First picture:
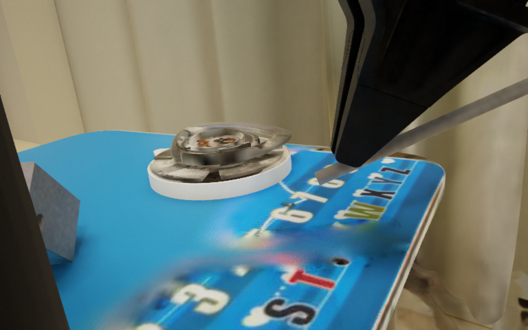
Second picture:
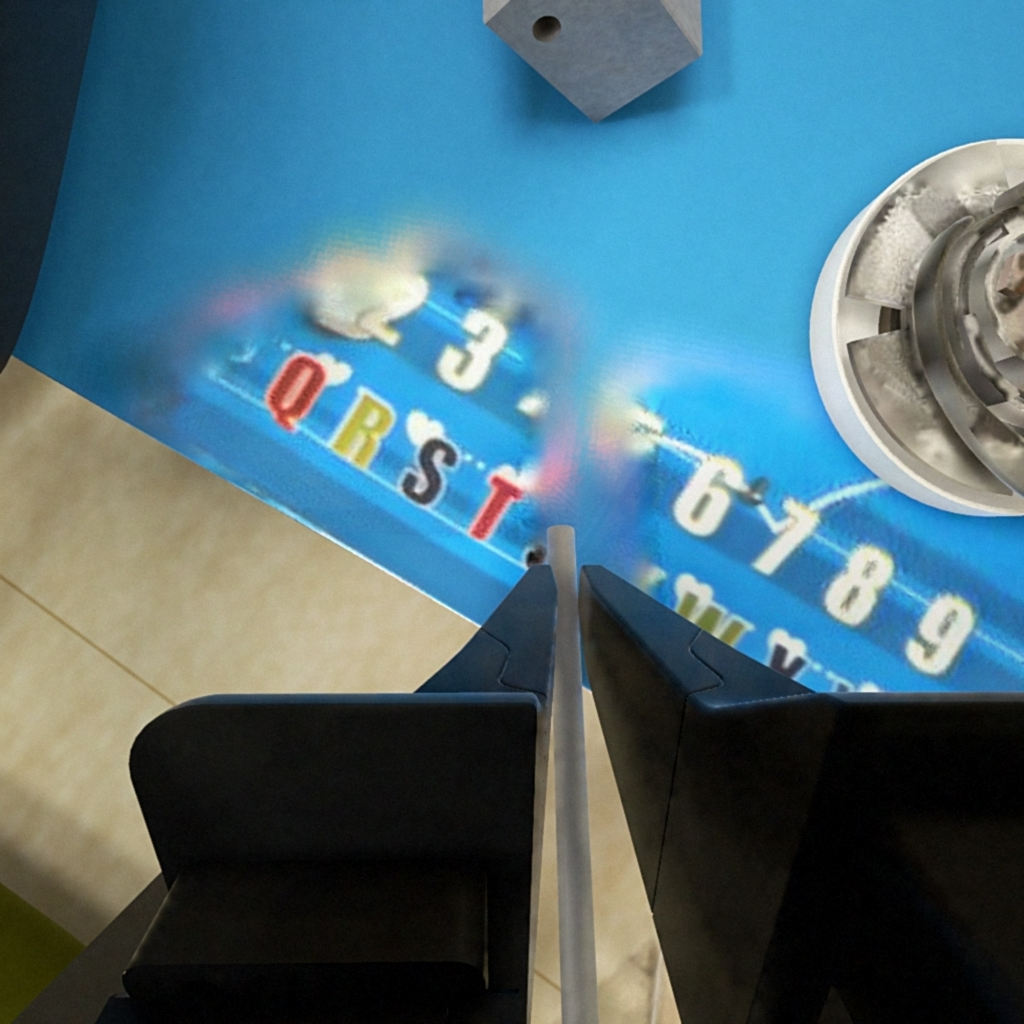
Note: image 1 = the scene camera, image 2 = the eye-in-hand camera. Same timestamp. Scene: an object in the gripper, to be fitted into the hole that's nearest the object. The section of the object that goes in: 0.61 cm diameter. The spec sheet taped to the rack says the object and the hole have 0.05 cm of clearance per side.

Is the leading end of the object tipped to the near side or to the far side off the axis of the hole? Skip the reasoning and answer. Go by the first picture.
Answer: Far side
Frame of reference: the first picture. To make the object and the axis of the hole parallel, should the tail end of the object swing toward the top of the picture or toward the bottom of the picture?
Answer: Down
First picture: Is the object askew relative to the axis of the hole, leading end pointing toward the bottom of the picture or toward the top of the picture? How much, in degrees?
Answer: Down, 19 deg
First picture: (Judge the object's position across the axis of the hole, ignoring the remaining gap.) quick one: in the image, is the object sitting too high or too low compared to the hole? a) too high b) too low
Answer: a
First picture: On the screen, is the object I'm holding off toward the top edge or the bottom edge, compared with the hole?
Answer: top
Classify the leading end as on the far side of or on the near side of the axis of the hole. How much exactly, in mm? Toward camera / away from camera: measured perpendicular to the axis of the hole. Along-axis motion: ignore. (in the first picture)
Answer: Near side, 4 mm
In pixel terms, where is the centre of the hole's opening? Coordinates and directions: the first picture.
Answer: (40, 221)
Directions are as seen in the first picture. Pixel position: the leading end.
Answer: (317, 179)
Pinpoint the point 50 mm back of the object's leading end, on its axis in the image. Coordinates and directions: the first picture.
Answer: (428, 129)
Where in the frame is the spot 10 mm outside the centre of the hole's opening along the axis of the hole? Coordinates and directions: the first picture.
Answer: (63, 219)
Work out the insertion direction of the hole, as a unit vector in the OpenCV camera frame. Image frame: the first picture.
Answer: [-1.00, 0.09, -0.01]
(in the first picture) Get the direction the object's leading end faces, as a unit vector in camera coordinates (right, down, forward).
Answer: [-0.90, 0.42, 0.13]
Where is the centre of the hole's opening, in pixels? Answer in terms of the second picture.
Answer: (546, 29)
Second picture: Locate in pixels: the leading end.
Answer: (560, 528)
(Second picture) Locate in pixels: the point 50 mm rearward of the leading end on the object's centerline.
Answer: (571, 780)
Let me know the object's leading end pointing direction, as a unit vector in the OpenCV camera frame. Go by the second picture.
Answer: [-0.01, -0.92, 0.39]
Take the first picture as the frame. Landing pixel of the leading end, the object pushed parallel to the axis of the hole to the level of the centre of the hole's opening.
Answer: (34, 205)
